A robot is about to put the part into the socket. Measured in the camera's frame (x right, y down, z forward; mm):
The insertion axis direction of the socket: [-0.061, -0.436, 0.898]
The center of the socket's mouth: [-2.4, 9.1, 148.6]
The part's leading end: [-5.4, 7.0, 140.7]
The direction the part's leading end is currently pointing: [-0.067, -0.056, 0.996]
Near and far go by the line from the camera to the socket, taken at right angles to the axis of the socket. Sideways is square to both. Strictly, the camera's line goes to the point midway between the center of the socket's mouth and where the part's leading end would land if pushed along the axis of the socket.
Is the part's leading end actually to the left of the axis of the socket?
yes
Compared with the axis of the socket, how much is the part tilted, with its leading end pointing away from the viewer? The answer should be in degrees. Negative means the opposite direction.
23
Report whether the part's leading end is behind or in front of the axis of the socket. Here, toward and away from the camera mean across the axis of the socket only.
in front
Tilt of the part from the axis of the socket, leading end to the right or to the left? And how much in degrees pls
2° left
